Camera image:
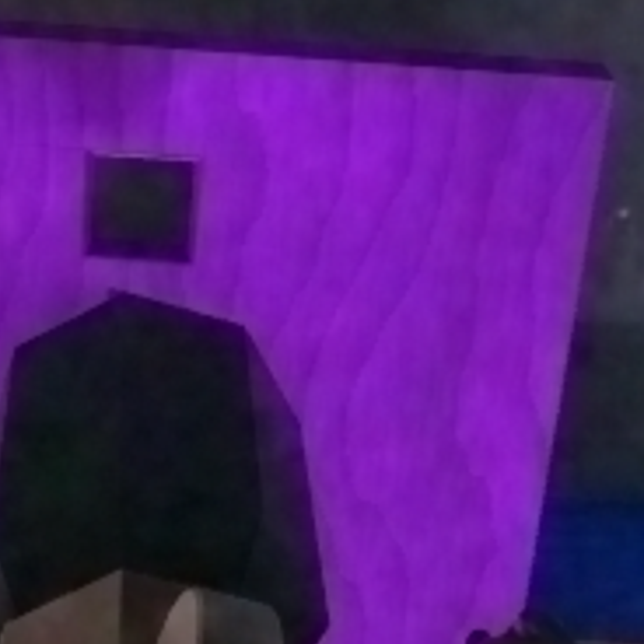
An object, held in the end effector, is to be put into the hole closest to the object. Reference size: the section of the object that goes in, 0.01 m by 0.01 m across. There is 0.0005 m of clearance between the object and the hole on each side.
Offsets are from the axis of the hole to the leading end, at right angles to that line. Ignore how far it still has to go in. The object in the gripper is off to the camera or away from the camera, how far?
Away from the camera, 3.6 mm.
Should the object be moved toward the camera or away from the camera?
toward the camera
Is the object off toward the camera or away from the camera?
away from the camera
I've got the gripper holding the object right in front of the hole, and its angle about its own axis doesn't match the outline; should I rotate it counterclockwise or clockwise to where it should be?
Rotate it 12° counterclockwise.
